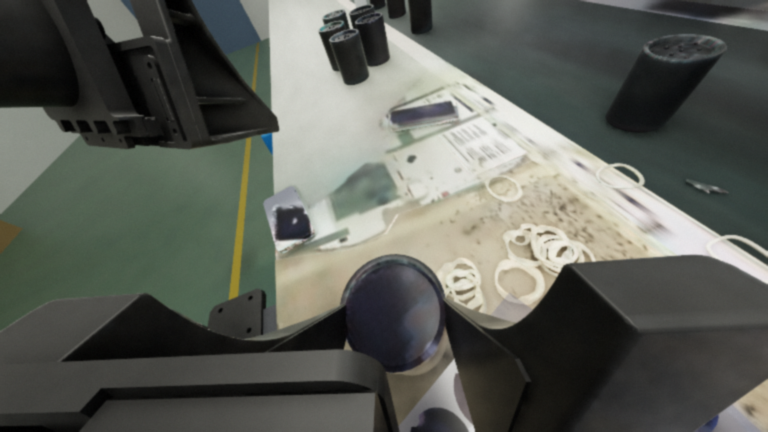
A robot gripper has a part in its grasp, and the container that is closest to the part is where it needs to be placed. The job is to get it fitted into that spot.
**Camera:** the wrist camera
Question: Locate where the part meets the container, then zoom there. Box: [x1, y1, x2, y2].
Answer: [240, 142, 530, 432]
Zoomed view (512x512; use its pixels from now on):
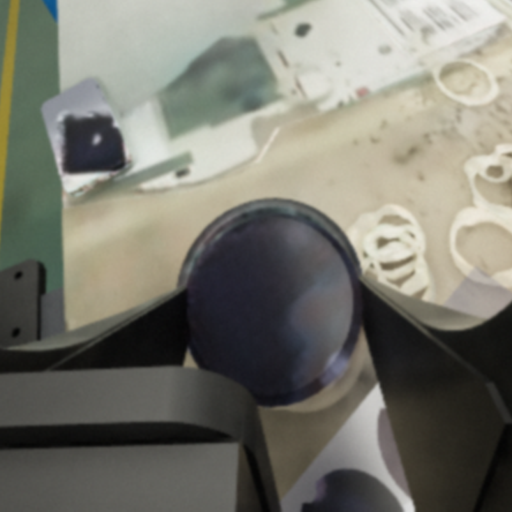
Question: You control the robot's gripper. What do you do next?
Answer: Move the part 4.9 mm to the left and 10.5 mm toward the top of the picture. Then slide it straight in.
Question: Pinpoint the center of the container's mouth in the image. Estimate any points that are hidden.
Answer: (265, 283)
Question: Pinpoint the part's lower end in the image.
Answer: (274, 306)
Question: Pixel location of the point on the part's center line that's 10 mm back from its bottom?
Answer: (269, 298)
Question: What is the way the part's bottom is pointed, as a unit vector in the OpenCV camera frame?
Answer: [0.23, 0.57, 0.79]
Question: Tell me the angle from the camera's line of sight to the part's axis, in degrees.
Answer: 16.5°
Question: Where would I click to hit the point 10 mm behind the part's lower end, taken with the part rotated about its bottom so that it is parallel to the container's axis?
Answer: (269, 298)
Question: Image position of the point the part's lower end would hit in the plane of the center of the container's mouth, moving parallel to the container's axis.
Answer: (279, 312)
